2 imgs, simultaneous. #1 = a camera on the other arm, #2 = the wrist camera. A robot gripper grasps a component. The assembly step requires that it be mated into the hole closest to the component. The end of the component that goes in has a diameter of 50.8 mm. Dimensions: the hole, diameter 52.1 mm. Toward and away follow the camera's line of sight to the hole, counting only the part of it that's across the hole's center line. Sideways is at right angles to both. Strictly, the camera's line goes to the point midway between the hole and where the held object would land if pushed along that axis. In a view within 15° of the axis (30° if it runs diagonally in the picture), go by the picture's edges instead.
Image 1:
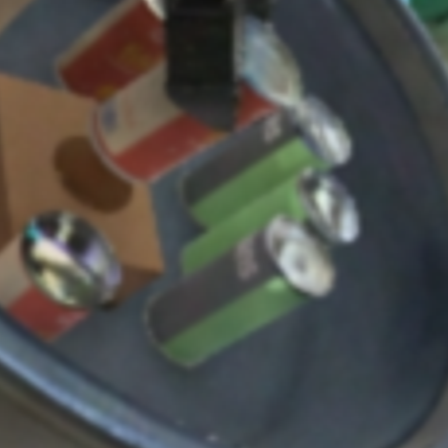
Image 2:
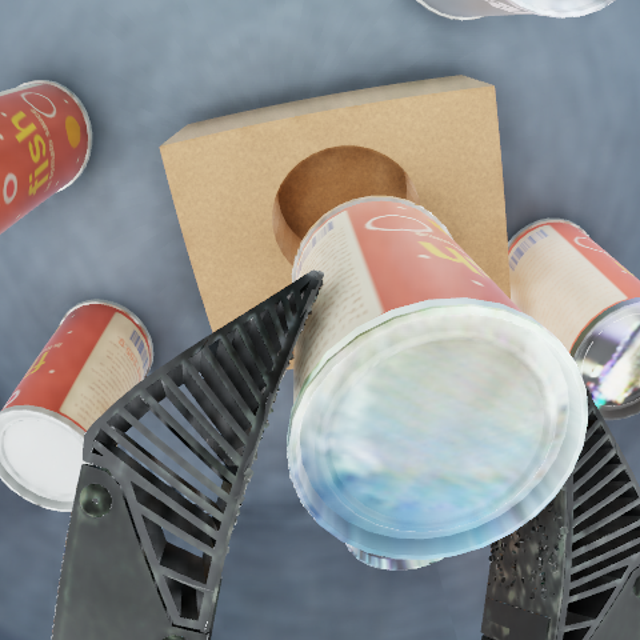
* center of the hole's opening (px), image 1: (93, 173)
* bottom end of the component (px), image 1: (125, 143)
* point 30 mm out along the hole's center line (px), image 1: (130, 144)
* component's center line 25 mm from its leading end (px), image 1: (162, 119)
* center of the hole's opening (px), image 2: (347, 219)
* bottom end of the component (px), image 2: (377, 279)
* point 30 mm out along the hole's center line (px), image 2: (352, 250)
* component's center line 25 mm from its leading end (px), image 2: (389, 310)
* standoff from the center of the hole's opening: 3.5 cm
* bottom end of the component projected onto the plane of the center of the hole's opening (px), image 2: (367, 238)
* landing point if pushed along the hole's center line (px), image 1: (82, 179)
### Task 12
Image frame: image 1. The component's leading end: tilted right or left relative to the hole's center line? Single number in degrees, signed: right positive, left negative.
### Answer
-5
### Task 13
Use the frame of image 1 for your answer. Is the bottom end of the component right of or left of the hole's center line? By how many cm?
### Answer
0.2 cm left
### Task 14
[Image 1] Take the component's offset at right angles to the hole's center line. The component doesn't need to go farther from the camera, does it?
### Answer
Yes, it does.
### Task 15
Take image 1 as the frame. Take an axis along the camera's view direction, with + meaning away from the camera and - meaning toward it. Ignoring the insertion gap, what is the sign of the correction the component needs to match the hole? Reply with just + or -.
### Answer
+
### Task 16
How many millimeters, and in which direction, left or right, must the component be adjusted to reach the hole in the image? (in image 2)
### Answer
5 mm, left
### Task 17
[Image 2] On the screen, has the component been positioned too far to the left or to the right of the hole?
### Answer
It has been positioned too far to the right.
